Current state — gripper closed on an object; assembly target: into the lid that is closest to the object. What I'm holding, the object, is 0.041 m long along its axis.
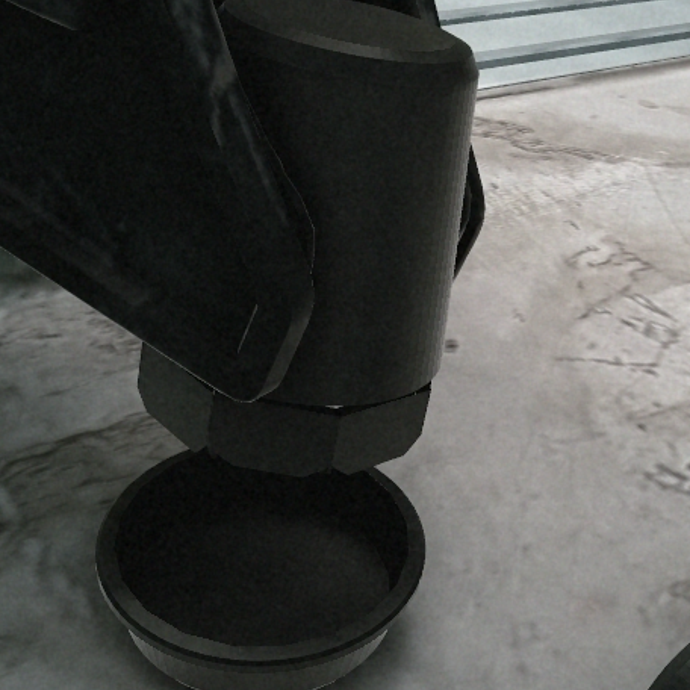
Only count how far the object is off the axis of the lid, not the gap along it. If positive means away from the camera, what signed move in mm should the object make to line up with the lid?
-1.6 mm

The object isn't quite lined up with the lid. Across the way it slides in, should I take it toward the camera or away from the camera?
toward

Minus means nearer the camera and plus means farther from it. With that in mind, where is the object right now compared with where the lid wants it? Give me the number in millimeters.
+1.6 mm

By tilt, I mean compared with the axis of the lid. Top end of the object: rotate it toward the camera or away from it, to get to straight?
Toward

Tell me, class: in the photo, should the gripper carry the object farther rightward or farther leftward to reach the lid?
It should carry it farther leftward.

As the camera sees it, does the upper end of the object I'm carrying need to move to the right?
No

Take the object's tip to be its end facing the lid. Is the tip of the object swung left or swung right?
It's swung left.

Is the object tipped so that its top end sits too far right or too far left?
right
